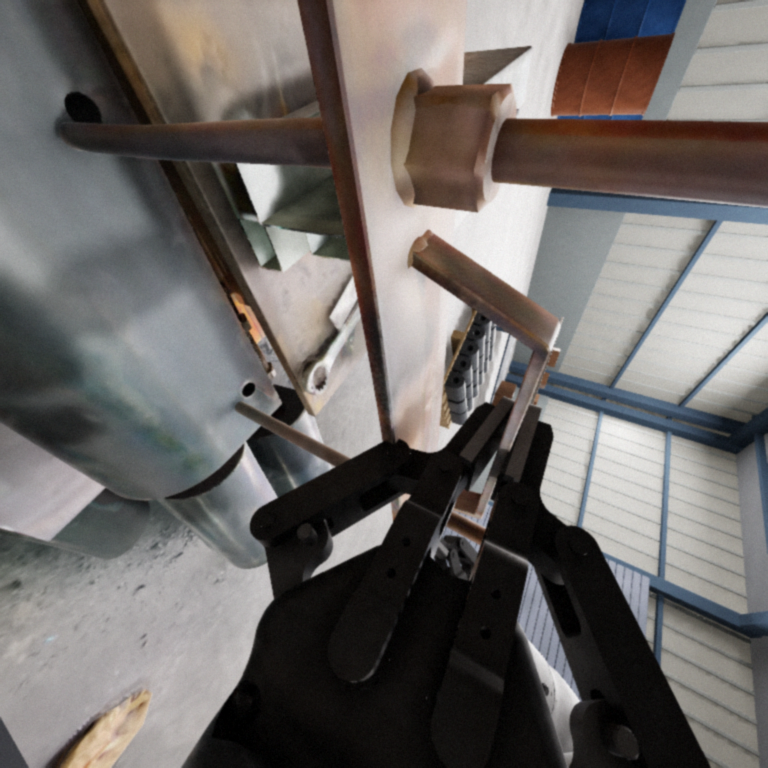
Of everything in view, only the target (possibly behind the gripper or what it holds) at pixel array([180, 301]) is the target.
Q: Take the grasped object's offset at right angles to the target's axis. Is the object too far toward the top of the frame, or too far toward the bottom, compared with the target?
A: Too far toward the bottom
